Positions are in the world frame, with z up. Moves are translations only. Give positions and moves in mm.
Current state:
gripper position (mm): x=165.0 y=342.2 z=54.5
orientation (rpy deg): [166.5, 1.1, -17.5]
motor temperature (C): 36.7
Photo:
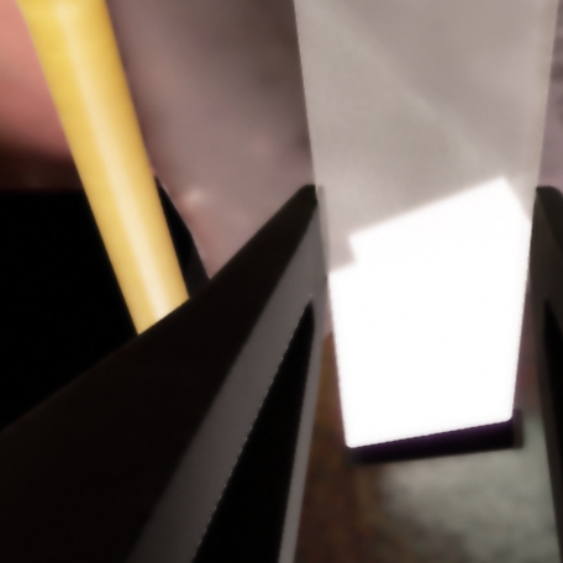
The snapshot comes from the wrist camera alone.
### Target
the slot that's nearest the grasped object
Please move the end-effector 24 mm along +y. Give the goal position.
x=165.0 y=366.2 z=54.5
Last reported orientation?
[166.5, 1.1, -17.5]
